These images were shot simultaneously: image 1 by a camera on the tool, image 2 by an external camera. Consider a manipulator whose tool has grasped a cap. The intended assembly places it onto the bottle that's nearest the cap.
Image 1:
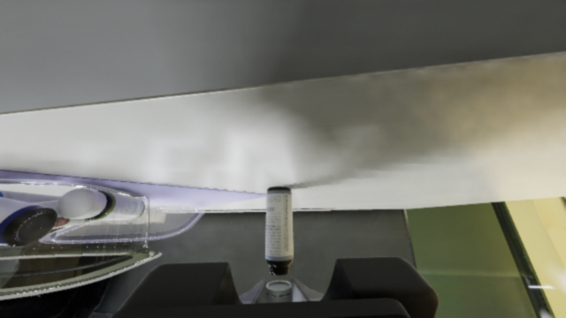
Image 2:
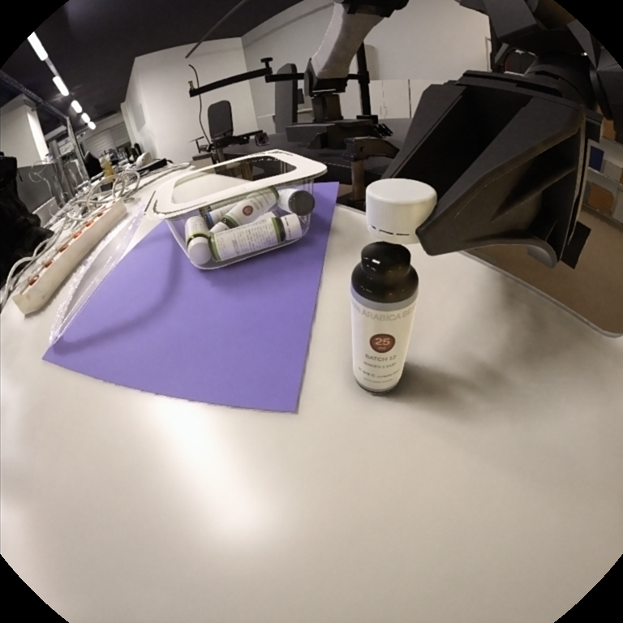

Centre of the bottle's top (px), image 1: (279, 272)
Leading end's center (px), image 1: (279, 285)
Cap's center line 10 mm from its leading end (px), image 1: (279, 300)
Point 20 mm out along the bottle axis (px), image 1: (279, 301)
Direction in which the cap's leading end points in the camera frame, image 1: [-0.01, -0.95, 0.31]
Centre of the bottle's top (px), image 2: (386, 253)
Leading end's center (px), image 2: (400, 228)
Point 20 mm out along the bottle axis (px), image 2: (387, 194)
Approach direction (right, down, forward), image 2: [0.13, 0.72, 0.69]
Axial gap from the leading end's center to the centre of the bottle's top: 7 mm
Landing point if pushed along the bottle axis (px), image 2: (399, 246)
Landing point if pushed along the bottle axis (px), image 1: (279, 274)
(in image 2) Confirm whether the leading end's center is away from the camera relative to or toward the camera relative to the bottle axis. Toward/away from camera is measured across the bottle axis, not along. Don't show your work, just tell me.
Away
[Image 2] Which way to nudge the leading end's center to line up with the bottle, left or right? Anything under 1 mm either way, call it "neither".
Left
